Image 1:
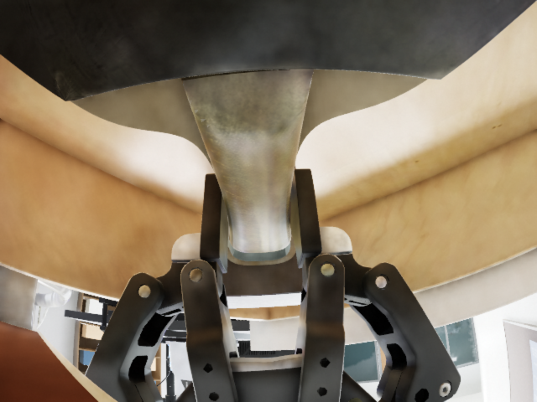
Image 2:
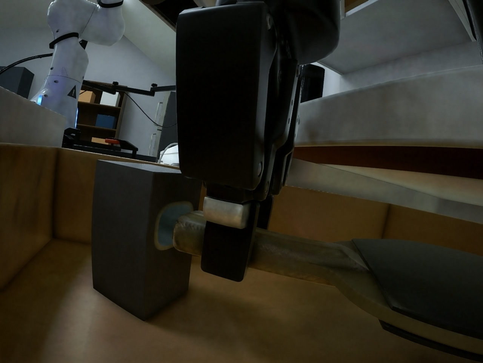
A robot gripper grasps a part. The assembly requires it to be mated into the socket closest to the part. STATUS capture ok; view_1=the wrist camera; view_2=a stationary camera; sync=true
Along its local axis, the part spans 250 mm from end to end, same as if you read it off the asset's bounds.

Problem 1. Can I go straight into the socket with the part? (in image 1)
Yes. It's lined up and straight, so push it straight in.
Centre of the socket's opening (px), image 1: (259, 240)
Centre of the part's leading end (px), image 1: (259, 234)
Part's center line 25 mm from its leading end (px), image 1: (258, 213)
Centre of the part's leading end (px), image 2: (186, 228)
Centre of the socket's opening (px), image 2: (176, 224)
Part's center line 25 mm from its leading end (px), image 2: (225, 239)
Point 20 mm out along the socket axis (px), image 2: (204, 233)
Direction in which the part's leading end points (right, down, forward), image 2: [-0.94, -0.17, 0.30]
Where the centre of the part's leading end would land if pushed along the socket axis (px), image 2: (175, 225)
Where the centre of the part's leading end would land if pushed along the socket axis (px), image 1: (259, 240)
